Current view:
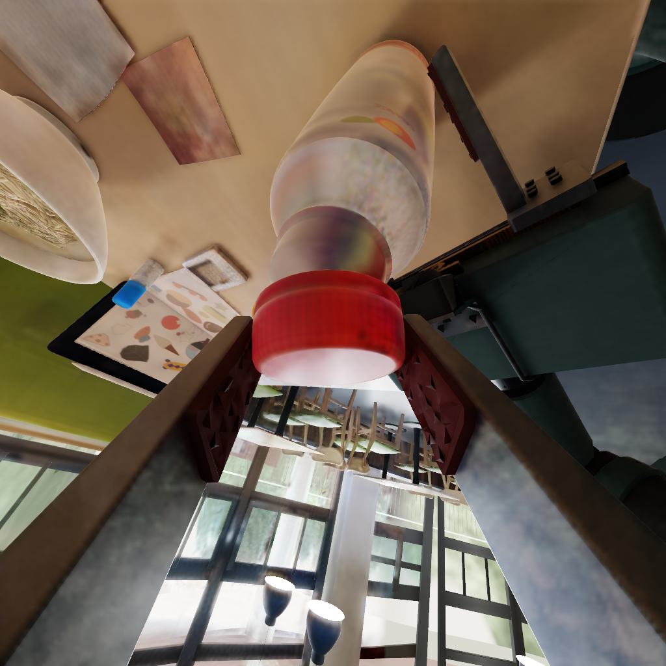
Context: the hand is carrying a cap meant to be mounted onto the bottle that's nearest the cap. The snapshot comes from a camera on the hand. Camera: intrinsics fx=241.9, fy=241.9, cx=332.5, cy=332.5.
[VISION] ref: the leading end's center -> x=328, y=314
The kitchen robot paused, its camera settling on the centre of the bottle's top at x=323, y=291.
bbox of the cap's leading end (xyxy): [255, 268, 399, 340]
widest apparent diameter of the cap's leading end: 145 px
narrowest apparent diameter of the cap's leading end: 72 px
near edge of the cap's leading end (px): x=347, y=269
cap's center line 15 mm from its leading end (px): x=329, y=363
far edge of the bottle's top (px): x=314, y=321
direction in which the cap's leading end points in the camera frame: [-0.03, -0.91, 0.41]
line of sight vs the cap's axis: 61.4°
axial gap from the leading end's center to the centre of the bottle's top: 8 mm
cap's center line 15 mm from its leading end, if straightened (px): x=314, y=358
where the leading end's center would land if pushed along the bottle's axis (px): x=334, y=293
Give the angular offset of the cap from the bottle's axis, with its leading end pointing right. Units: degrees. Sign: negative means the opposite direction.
-16.3
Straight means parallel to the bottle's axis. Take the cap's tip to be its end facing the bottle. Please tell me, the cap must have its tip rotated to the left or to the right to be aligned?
To the right.
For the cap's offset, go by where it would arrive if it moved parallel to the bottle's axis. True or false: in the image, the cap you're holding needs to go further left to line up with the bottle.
True
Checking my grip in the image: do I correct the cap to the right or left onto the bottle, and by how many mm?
Left, 4 mm
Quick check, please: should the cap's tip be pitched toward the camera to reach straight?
No
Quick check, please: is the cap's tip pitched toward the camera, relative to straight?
Yes
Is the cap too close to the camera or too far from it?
Too close
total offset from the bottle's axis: 4 mm
